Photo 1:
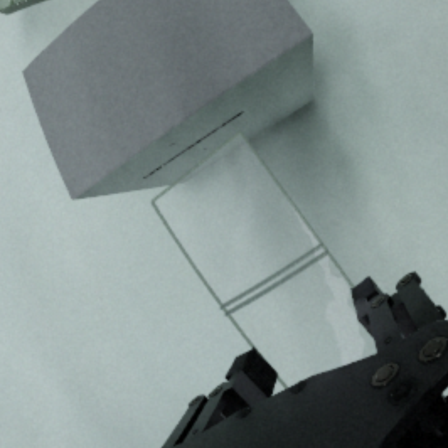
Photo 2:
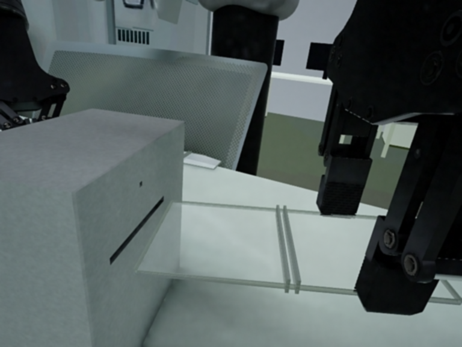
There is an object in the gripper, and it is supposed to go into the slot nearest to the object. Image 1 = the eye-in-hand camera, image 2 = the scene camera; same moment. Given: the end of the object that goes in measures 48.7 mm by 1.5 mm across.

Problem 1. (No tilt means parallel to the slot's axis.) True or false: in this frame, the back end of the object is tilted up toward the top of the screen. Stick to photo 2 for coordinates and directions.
True
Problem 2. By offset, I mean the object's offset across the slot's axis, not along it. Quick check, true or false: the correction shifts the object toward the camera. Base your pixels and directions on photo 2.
False
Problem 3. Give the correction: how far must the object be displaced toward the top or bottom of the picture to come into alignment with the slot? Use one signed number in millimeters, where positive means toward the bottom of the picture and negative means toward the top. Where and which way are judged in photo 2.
-1.7 mm
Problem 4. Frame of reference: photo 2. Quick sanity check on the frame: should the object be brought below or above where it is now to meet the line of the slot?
Above
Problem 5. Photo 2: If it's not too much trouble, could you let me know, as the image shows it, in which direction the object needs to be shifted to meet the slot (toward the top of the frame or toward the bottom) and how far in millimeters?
Toward the top of the frame, 1.7 mm
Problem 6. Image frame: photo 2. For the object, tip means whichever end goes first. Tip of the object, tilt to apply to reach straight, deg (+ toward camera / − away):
-2°
